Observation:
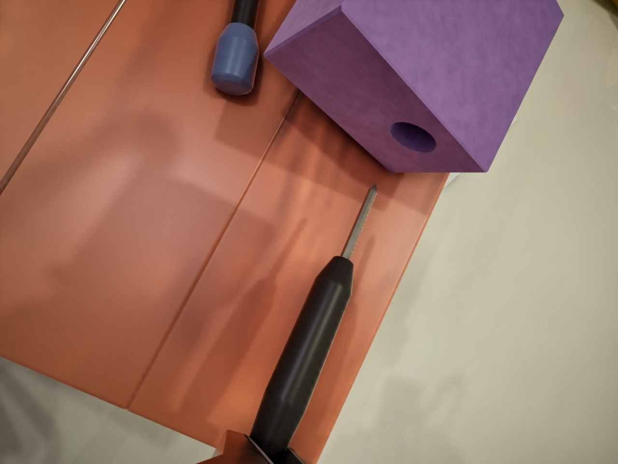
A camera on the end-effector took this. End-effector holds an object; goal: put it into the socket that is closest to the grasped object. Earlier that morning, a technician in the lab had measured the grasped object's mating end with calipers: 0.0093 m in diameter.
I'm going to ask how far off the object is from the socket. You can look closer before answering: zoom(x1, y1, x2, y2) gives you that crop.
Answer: zoom(250, 30, 530, 310)
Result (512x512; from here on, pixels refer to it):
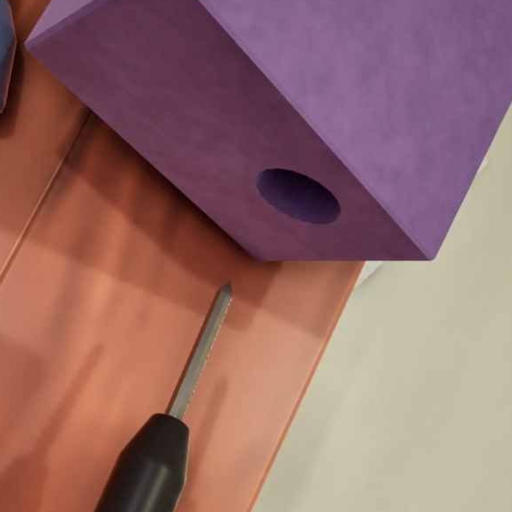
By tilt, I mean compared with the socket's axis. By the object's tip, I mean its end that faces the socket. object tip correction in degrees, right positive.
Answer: 5
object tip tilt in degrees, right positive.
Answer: -5
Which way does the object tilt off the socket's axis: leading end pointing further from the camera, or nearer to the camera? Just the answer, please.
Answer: Further
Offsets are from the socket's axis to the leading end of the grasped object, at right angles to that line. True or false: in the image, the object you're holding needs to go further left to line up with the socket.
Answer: False
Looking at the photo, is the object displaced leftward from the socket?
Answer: Yes
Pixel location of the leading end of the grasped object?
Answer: (230, 280)
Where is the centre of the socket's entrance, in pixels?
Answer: (297, 197)
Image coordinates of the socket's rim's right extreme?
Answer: (339, 217)
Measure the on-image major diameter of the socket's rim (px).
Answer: 91 px
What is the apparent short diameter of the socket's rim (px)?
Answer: 43 px
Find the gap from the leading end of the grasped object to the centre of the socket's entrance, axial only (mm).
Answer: 16.0 mm
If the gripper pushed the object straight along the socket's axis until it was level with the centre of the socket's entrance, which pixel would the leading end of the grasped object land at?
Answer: (281, 185)
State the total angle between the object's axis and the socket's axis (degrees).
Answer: 11°
